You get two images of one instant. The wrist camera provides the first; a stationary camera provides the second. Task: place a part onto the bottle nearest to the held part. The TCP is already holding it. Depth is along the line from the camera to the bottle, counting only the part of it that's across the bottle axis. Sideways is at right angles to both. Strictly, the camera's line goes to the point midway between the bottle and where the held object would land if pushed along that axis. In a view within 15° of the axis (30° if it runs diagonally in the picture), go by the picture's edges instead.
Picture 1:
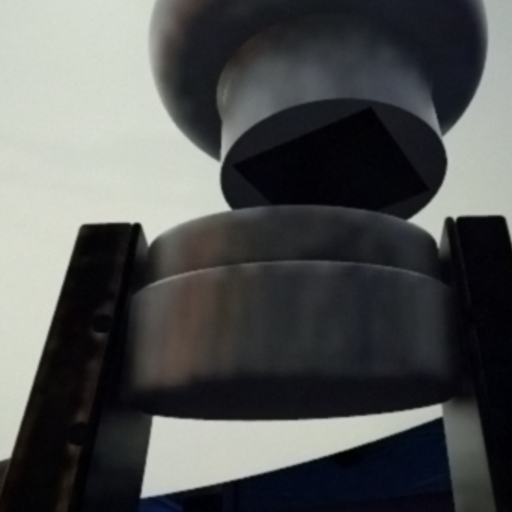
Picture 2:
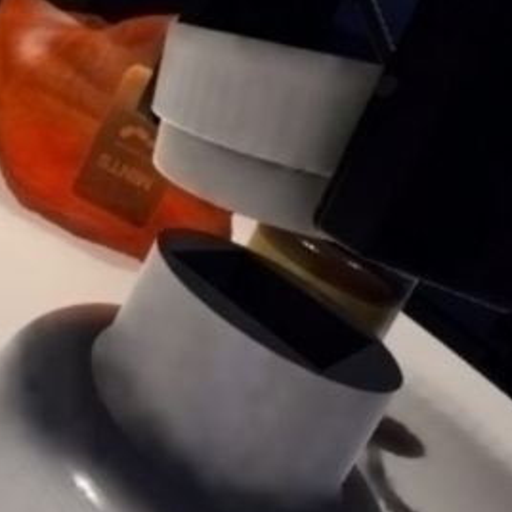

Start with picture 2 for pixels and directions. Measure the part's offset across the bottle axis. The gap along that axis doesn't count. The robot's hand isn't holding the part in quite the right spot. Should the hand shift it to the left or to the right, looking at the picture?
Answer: It should shift it to the right.
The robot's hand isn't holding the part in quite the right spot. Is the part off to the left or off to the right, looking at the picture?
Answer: It's off to the left.
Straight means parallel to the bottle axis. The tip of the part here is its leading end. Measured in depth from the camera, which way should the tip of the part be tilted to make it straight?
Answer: Toward the camera
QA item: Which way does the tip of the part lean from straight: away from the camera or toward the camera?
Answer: The tip leans 8° away from the camera.
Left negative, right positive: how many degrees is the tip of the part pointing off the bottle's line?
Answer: 13°
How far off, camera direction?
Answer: 4.3 mm too far from the camera.
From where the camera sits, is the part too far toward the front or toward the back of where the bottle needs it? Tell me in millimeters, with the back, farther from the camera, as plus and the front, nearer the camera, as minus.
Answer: +4.3 mm
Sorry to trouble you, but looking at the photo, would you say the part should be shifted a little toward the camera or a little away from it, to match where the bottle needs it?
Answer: toward
